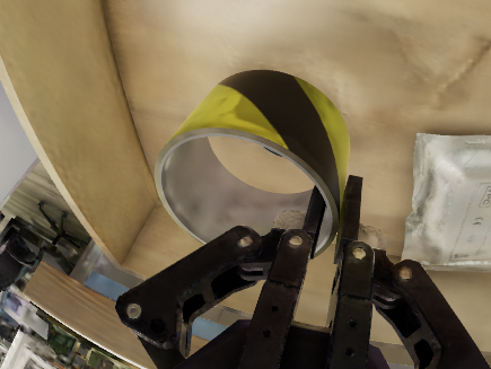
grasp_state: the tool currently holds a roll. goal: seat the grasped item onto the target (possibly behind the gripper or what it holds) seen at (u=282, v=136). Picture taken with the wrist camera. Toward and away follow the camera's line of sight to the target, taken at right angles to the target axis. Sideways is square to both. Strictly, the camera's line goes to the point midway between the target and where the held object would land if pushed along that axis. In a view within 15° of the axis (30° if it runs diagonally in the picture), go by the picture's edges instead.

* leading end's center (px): (271, 141)
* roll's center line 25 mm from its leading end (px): (258, 170)
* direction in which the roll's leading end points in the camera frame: [0.18, -0.55, 0.81]
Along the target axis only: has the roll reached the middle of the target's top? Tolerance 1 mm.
no
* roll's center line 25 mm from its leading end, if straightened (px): (256, 174)
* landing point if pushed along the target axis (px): (276, 129)
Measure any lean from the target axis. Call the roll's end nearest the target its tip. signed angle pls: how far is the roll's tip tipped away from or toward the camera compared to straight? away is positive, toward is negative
+7°
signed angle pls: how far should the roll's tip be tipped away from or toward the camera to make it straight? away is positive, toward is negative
-7°
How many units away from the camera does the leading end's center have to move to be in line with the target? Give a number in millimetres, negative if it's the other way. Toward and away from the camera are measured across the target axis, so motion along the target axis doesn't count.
+3.2
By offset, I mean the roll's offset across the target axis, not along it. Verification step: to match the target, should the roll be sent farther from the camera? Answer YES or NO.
YES
